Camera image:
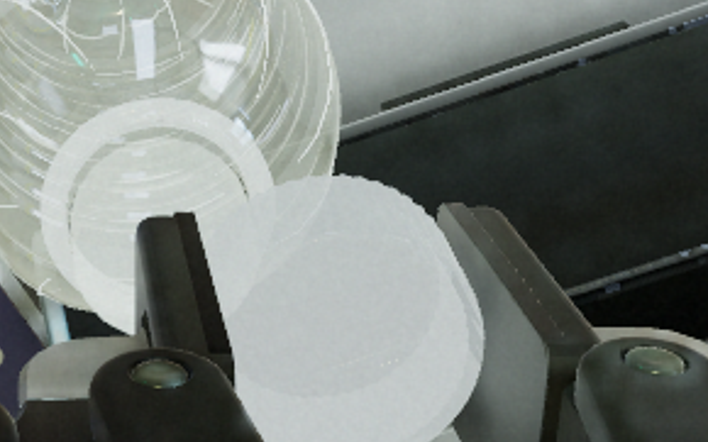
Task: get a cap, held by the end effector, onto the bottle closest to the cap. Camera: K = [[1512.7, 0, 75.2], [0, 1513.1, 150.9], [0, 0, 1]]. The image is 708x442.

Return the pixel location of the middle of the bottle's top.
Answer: [166, 256]
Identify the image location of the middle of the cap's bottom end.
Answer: [322, 296]
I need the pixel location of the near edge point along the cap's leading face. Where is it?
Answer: [291, 178]
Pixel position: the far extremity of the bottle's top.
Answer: [190, 337]
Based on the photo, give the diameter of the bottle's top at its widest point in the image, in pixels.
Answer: 189 px
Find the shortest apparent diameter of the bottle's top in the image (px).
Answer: 169 px
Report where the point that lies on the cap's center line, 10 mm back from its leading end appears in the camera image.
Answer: [339, 342]
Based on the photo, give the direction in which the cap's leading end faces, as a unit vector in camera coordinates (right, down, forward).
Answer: [-0.02, -0.38, 0.92]
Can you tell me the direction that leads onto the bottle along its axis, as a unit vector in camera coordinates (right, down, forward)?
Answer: [-0.02, -0.36, 0.93]
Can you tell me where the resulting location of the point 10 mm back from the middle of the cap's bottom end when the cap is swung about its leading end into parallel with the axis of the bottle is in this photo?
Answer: [339, 340]
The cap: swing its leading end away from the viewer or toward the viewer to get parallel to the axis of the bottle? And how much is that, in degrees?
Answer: Away, 1°
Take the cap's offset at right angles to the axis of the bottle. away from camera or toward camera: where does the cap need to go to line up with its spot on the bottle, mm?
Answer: away from camera, 3 mm
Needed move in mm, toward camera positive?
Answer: -3 mm
